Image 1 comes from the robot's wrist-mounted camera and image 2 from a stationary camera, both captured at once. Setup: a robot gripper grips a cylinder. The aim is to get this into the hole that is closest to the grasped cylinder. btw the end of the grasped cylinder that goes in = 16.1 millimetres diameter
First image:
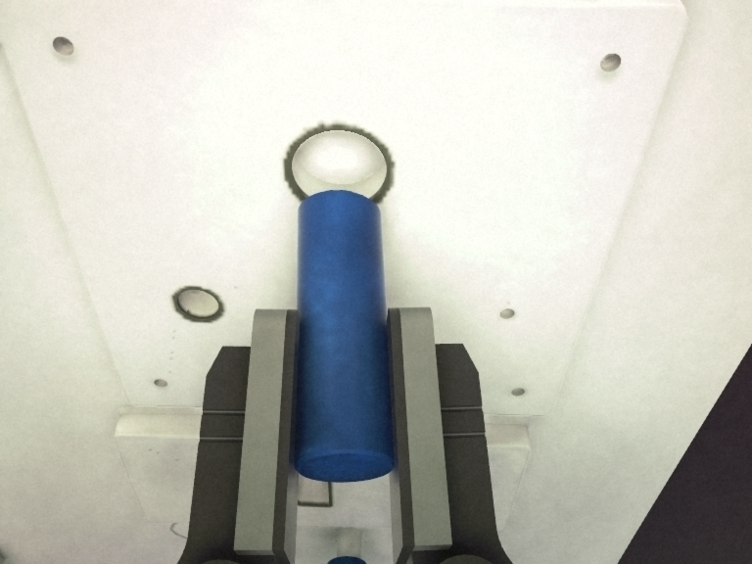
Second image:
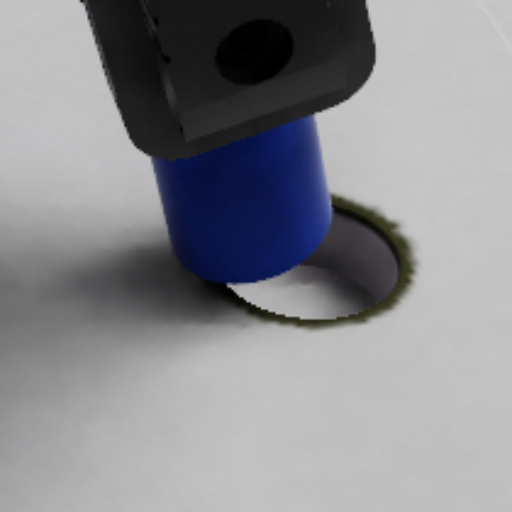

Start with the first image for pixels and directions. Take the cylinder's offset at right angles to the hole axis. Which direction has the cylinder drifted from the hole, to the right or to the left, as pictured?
It has drifted to the right.
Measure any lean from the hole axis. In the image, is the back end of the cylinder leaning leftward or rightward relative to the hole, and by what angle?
Rightward, 4°
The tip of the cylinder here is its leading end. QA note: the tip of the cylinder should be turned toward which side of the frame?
Right
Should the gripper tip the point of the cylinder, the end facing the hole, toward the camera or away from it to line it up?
Away from it
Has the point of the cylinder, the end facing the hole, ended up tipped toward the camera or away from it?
Toward the camera
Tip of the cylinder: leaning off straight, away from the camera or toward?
Toward
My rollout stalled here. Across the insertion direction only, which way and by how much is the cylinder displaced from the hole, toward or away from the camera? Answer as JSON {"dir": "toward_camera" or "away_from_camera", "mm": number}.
{"dir": "away_from_camera", "mm": 5.9}
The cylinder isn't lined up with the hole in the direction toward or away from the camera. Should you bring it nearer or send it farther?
Nearer
